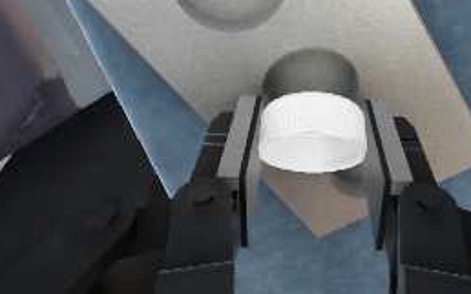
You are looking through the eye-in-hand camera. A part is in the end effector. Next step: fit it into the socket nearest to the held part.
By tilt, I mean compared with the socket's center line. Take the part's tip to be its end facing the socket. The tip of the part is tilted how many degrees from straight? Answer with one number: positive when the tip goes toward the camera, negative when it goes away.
+24°
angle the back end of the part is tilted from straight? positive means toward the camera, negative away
-24°
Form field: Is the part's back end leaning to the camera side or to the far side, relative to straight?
The back end leans 24° to the far side.
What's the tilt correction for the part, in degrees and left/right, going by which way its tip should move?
8° left
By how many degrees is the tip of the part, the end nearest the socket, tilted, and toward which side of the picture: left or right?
8° to the right
